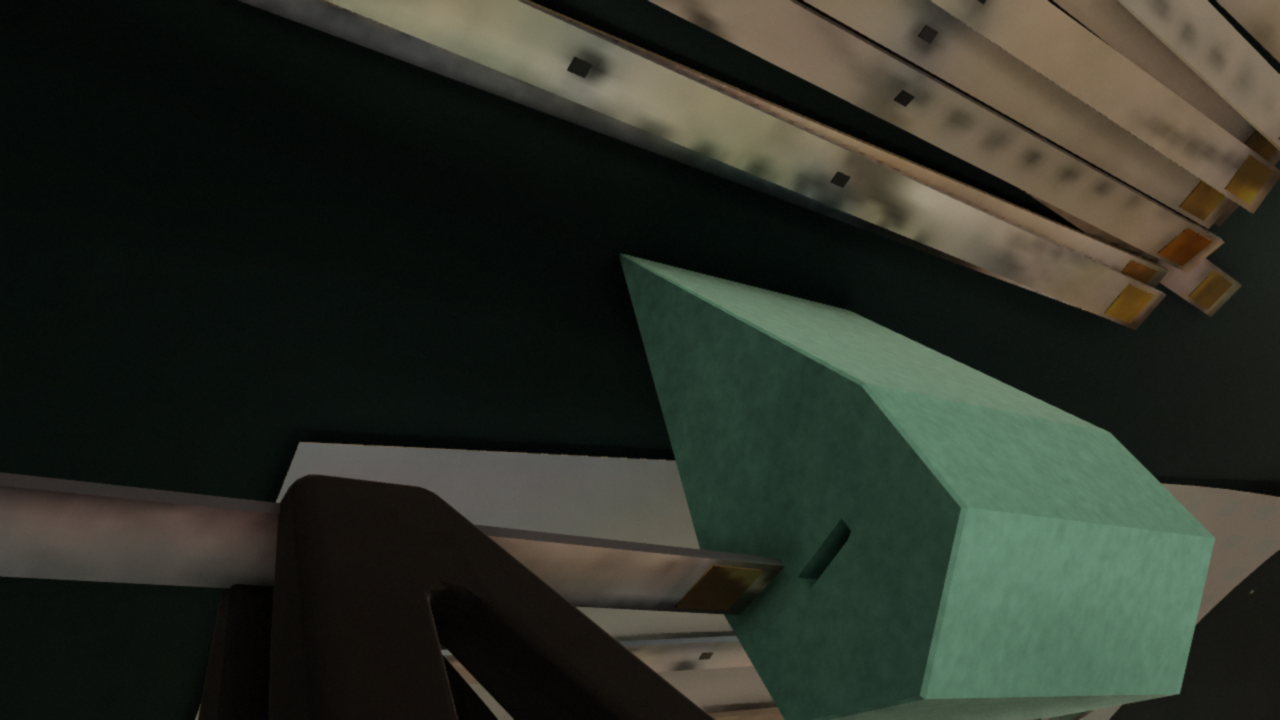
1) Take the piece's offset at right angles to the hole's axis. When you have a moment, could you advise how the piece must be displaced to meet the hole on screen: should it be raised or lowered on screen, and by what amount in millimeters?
Raised, 4 mm

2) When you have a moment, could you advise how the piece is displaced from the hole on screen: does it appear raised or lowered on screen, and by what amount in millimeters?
Lowered, 4 mm

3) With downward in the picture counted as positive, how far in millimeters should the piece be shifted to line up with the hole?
-4 mm

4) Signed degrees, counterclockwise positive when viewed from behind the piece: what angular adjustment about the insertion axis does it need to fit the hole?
+2

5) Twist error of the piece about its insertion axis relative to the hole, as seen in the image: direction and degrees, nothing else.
clockwise 2°

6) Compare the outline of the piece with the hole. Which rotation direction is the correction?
Counterclockwise

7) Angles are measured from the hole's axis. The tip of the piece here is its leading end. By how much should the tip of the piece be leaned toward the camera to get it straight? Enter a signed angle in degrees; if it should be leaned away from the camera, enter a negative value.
10°

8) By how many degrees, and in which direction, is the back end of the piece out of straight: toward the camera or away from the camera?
10°, toward the camera

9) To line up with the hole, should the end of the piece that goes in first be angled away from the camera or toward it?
toward

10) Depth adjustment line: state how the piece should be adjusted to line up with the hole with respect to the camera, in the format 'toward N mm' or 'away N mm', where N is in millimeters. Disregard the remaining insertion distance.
toward 9 mm
